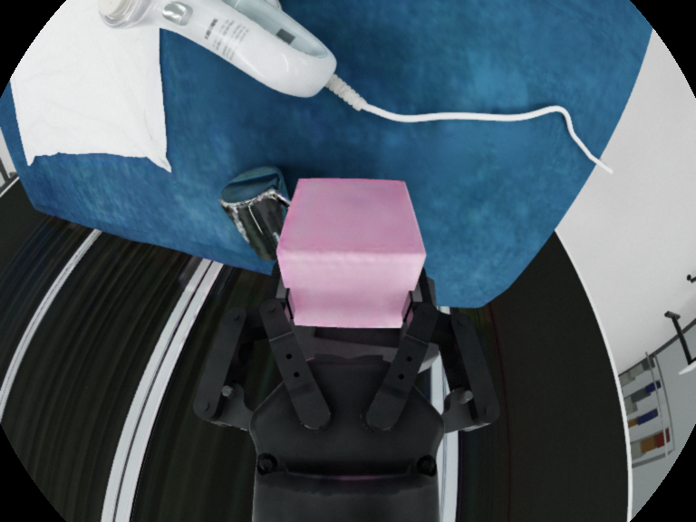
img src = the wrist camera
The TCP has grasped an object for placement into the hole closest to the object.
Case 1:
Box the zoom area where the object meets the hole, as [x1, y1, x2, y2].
[190, 150, 430, 390]
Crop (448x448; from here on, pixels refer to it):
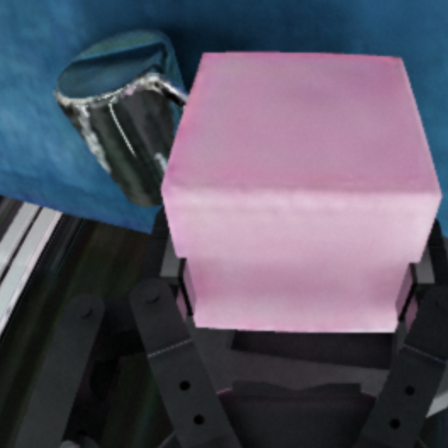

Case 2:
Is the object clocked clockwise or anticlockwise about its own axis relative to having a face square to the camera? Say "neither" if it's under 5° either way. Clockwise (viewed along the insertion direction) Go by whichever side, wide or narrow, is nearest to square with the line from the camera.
neither

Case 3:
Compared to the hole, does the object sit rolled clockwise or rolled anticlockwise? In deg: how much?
7.2° anticlockwise

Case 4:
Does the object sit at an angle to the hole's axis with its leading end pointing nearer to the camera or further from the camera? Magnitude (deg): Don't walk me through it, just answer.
0.4° nearer

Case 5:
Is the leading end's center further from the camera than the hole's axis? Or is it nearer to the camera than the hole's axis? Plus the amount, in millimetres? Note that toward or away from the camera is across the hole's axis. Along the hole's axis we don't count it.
4.3 mm nearer

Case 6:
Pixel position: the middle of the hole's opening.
[319, 291]

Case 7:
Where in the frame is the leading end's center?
[296, 254]

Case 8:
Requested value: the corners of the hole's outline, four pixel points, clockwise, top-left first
[255, 223], [399, 240], [396, 371], [224, 348]

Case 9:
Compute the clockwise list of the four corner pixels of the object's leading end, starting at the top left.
[217, 190], [377, 194], [394, 333], [195, 328]

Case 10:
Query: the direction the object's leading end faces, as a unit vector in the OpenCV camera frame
[-0.03, 0.68, 0.73]

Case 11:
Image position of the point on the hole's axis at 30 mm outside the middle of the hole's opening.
[325, 249]

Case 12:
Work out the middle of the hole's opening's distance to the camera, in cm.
22.0 cm

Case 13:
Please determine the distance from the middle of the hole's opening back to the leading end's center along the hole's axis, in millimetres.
30.8

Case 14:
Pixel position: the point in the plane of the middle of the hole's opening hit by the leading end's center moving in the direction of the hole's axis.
[294, 297]

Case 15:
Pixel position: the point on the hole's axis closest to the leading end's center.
[325, 248]
